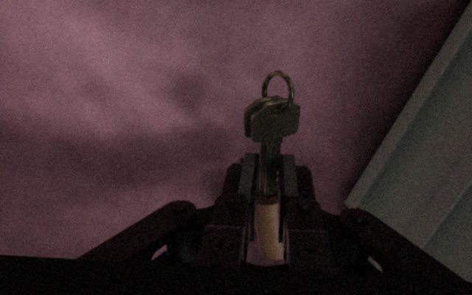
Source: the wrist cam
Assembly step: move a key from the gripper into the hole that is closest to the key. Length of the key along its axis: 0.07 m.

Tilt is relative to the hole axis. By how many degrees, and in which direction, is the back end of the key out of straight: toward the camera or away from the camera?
20°, toward the camera
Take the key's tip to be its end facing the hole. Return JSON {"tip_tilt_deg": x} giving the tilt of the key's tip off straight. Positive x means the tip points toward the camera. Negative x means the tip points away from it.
{"tip_tilt_deg": -20}
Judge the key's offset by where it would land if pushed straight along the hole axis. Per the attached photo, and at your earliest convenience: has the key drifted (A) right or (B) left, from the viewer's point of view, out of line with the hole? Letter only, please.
B
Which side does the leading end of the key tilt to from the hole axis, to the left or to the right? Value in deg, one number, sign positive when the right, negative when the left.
-6
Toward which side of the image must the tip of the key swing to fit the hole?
Right
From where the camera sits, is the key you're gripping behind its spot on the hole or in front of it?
In front
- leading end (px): [267, 190]
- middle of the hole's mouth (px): [269, 193]
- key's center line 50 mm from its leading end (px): [270, 118]
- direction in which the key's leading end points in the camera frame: [0.03, 0.66, 0.75]
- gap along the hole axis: 4 mm
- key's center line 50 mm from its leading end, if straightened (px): [254, 96]
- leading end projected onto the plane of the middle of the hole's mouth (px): [268, 197]
